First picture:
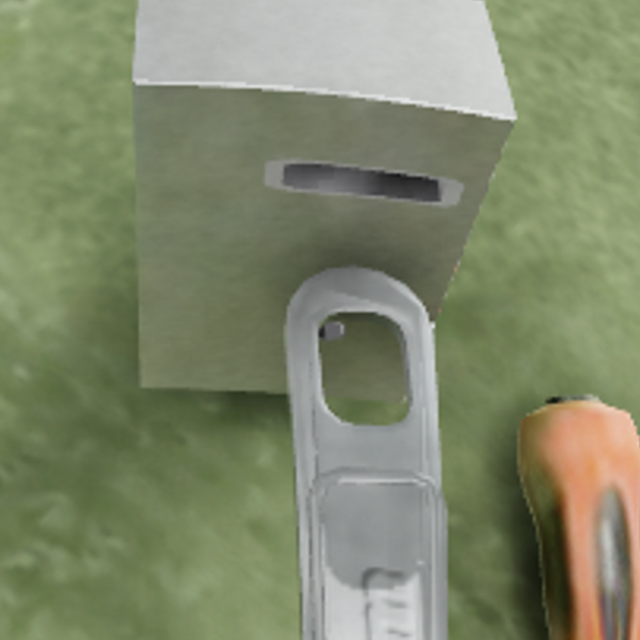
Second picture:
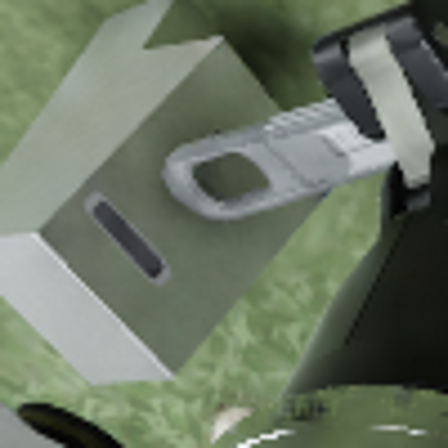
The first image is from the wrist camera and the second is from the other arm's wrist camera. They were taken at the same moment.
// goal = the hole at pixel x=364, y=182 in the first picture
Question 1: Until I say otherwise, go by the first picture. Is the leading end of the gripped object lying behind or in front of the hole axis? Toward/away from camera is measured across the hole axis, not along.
Behind
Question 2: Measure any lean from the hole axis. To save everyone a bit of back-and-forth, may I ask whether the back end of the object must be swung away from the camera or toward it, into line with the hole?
Toward
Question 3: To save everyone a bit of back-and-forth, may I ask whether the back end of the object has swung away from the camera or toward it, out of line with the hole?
Away
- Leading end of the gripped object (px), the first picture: (353, 271)
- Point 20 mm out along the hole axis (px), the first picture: (373, 268)
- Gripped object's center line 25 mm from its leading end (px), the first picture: (362, 397)
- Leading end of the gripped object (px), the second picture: (177, 192)
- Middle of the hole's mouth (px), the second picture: (128, 239)
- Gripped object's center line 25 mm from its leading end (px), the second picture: (247, 171)
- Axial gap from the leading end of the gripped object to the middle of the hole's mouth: 4.7 mm
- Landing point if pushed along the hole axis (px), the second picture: (166, 194)
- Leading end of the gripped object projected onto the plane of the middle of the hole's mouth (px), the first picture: (352, 252)
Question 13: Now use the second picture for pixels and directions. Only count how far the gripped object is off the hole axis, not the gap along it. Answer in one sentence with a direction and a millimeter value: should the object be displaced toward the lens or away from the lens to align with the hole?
It should be displaced 13.9 mm toward the lens.
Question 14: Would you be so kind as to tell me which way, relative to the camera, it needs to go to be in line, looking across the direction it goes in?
Toward the camera
